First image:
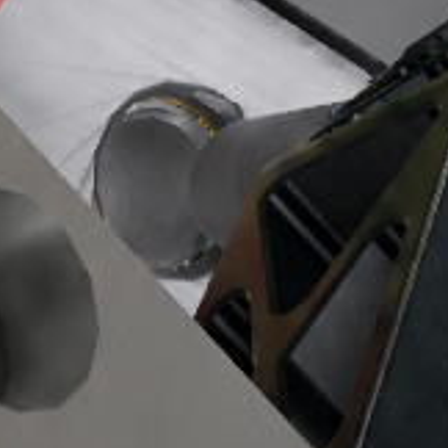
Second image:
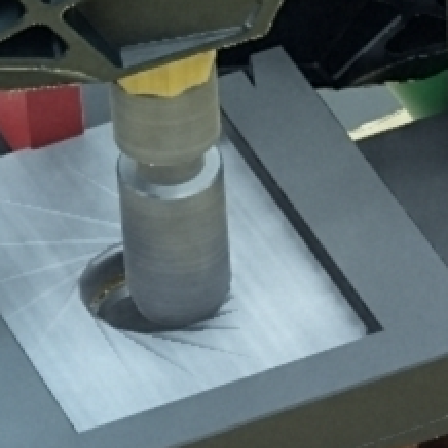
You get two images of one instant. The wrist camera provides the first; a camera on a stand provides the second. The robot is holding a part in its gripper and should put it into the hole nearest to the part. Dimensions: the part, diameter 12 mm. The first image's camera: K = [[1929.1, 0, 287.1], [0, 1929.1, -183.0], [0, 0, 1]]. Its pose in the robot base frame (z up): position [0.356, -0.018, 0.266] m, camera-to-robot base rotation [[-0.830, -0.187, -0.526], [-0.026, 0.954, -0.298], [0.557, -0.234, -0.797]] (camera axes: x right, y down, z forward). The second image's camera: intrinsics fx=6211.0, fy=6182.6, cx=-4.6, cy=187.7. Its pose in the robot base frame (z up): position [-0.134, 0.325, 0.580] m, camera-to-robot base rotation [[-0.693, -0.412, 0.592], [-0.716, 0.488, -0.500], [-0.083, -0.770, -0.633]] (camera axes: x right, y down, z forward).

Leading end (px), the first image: (234, 191)
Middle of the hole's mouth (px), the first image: (182, 180)
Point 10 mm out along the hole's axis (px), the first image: (244, 170)
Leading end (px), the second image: (180, 298)
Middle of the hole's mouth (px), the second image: (154, 283)
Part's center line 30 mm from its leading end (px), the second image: (163, 96)
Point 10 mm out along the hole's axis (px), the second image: (148, 217)
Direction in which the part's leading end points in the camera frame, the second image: [0.08, 0.76, 0.64]
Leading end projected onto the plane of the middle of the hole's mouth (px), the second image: (181, 304)
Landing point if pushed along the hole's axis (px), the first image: (229, 192)
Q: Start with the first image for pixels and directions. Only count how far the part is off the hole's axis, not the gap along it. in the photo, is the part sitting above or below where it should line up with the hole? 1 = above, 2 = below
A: 2
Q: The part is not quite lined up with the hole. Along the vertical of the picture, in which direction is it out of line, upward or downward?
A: Downward
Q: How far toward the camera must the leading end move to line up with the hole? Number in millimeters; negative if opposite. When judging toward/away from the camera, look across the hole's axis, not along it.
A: +4.7
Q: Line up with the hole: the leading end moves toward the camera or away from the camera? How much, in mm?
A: Toward, 4.7 mm
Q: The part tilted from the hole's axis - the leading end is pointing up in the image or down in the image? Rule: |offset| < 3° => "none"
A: none
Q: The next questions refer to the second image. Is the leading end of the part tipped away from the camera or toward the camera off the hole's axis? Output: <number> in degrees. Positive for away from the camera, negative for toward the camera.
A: +0.6
